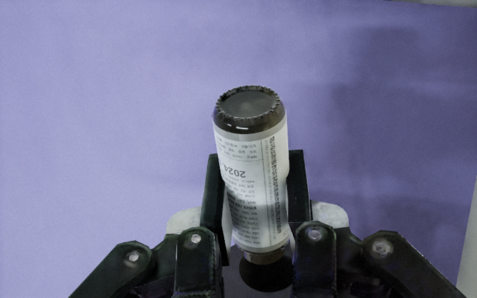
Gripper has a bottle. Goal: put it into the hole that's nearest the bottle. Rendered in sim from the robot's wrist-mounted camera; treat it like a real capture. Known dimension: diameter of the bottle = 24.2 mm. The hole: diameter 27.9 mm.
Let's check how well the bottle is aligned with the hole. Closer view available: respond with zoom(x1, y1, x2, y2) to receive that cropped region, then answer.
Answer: zoom(170, 28, 440, 298)
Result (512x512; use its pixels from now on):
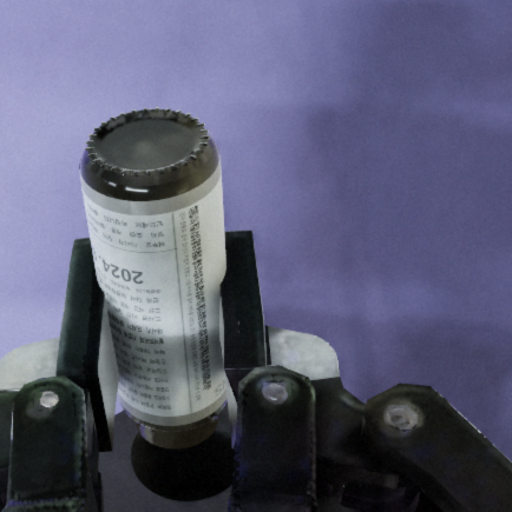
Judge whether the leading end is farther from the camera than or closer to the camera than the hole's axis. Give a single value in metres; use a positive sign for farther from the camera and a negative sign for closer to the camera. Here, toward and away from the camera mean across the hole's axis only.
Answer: -0.009
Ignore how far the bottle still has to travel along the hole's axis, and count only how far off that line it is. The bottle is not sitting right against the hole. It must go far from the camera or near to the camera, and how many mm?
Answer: Far from the camera, by 9 mm.
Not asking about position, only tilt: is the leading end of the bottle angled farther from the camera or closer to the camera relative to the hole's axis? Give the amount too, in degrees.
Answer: 1° closer
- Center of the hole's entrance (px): (188, 451)
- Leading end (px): (177, 414)
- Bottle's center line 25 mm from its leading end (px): (167, 331)
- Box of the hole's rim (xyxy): [130, 405, 247, 501]
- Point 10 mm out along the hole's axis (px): (185, 424)
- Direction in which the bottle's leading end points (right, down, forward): [0.10, 0.78, 0.61]
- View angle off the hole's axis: 38°
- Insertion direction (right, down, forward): [0.12, 0.77, 0.62]
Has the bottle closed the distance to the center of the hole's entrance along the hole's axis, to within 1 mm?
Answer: No
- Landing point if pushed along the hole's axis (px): (186, 484)
